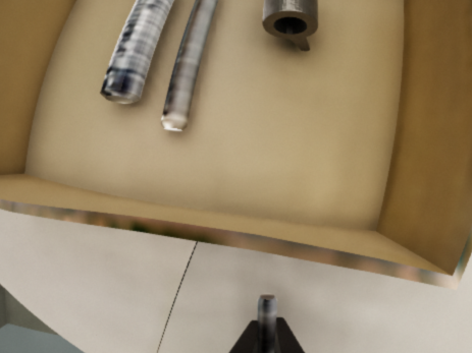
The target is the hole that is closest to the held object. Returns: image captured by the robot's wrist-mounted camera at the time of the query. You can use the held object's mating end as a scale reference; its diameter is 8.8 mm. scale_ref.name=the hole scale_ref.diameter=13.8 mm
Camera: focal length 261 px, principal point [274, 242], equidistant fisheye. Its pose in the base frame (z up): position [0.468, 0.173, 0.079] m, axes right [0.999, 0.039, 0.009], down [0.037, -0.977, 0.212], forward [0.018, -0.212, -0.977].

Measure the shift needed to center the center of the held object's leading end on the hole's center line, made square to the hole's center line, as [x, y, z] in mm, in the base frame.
[4.9, 0.0, -0.2]
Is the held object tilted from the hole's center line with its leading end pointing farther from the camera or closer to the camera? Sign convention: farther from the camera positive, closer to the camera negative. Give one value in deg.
-3
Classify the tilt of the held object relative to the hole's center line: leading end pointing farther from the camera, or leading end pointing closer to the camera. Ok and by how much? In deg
3° closer
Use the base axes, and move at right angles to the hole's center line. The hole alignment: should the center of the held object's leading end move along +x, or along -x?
+x
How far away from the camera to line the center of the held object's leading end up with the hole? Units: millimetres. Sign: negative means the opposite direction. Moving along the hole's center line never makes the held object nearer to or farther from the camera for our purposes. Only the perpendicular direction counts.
0.3
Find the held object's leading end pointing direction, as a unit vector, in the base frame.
[0.00, 1.00, 0.06]
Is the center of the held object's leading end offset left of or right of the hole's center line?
Left
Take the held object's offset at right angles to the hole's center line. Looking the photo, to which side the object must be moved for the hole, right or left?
Right
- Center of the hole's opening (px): [290, 25]
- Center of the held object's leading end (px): [267, 296]
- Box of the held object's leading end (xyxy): [258, 292, 276, 300]
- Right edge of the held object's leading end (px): [277, 296]
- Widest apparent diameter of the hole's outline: 34 px
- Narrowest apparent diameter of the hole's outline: 17 px
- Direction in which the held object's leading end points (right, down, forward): [0.04, -0.96, -0.27]
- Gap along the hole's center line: 114.6 mm
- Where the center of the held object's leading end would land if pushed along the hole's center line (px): [278, 25]
